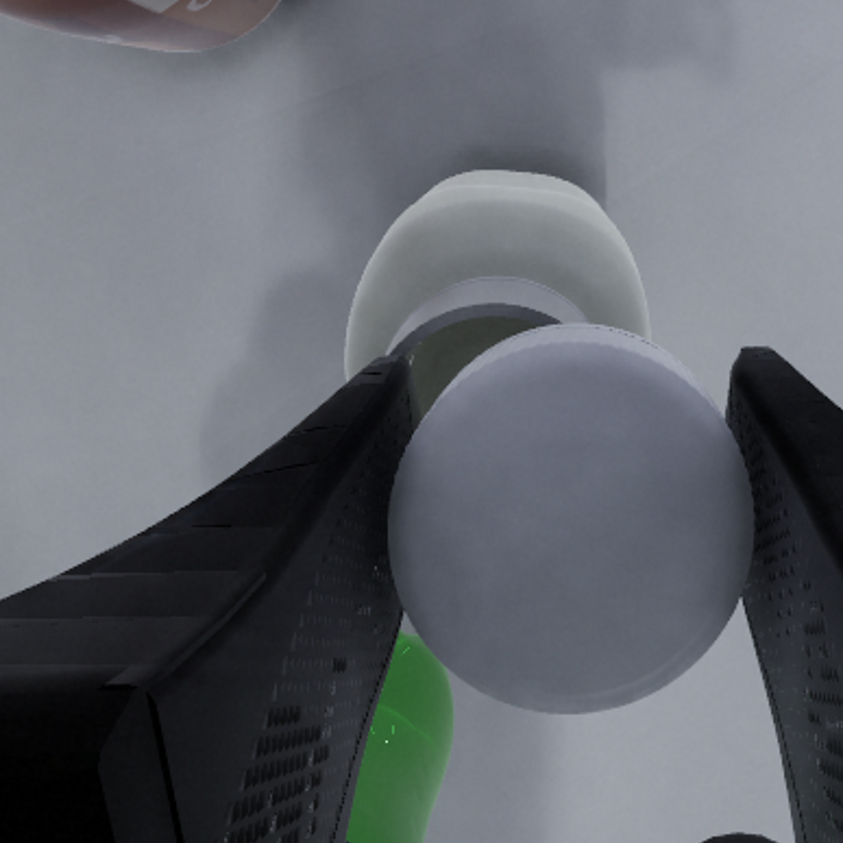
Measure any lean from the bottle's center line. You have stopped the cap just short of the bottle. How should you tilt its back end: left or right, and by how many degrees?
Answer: Right, 3.8°
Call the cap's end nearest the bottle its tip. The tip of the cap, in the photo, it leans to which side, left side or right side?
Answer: right
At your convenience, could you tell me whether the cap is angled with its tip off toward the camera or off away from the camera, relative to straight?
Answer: Away
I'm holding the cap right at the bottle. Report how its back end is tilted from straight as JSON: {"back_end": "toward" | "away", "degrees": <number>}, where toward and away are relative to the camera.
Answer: {"back_end": "toward", "degrees": 6.9}
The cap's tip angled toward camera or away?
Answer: away
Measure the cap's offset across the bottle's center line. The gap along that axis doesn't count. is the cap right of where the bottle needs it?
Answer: yes
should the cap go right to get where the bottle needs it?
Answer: no
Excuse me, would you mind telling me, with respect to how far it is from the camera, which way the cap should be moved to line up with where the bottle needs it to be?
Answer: Nearer the camera
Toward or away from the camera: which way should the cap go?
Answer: Toward the camera
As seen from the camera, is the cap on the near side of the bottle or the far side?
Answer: far
